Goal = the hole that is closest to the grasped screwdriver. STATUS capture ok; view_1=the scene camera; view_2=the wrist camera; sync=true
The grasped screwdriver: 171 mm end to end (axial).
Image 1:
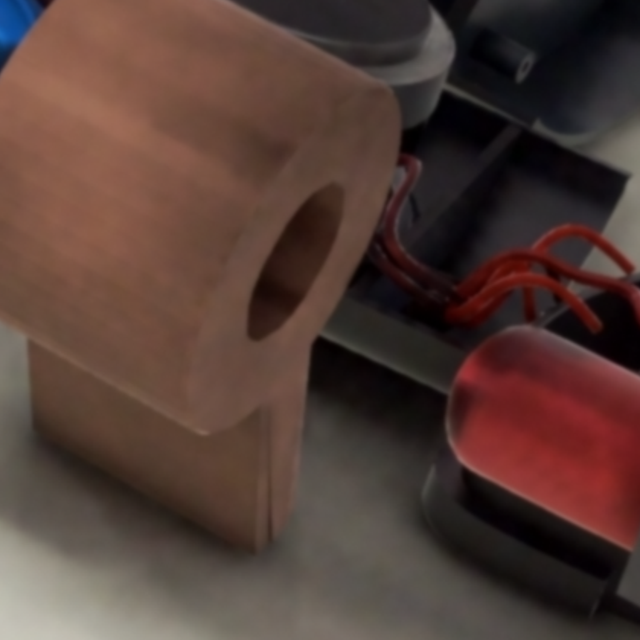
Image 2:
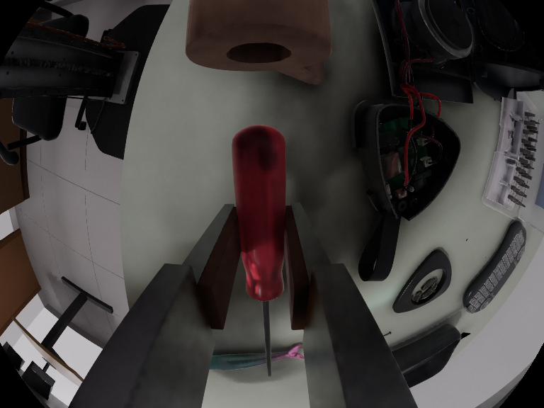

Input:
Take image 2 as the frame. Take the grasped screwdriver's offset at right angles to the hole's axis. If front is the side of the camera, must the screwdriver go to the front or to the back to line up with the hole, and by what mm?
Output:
To the front, 2 mm.
